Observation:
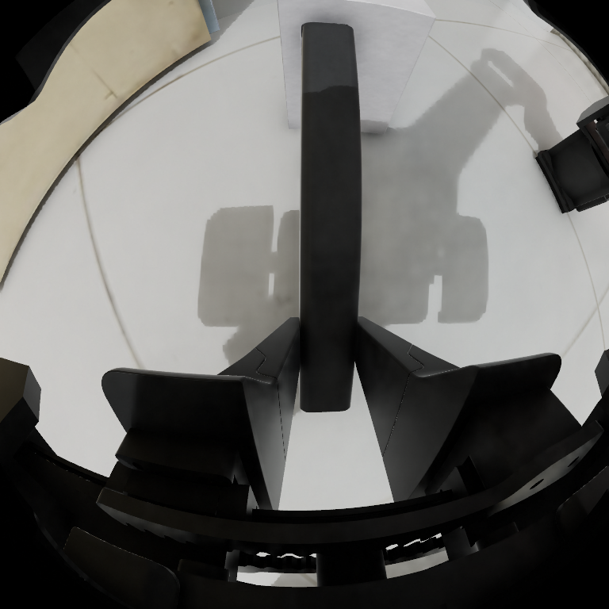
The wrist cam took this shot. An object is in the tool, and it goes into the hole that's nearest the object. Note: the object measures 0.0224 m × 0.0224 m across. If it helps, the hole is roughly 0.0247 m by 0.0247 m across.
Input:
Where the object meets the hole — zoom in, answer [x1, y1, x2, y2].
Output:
[190, 0, 430, 240]
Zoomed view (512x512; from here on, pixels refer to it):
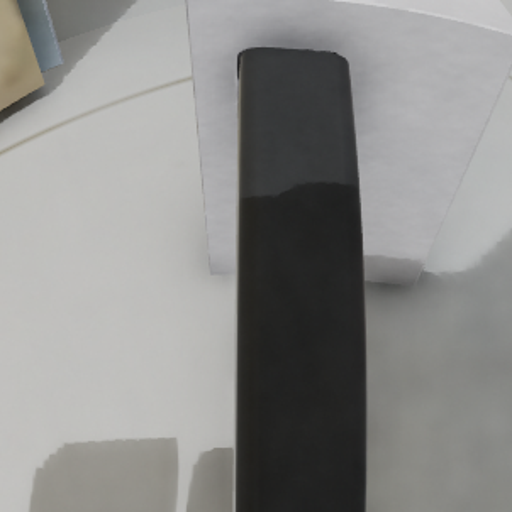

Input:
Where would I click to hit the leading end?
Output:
[291, 79]

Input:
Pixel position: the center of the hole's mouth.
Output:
[289, 89]

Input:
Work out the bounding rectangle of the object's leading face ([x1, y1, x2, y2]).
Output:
[237, 44, 352, 112]

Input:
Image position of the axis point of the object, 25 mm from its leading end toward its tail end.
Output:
[293, 157]

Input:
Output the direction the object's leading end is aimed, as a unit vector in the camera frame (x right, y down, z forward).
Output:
[0.01, -0.97, -0.23]

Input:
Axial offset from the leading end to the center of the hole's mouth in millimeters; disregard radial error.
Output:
5 mm

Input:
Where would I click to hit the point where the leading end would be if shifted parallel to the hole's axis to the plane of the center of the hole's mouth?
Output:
[290, 71]

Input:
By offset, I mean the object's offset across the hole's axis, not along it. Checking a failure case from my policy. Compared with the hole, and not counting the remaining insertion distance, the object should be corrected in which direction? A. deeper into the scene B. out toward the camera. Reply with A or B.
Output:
A

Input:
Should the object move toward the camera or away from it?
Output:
away

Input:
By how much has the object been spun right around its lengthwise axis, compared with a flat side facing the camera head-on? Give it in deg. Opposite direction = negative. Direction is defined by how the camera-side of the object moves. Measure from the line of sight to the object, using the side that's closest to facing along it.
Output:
7

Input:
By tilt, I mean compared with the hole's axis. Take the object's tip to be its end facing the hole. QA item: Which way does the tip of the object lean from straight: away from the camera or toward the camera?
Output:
The tip leans 15° toward the camera.

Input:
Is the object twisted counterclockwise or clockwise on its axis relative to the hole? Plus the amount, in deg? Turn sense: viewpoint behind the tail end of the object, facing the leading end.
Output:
3 degrees clockwise

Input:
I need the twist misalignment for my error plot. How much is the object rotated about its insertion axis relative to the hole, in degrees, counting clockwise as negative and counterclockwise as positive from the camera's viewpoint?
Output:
-3°

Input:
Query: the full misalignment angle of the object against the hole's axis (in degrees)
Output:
15
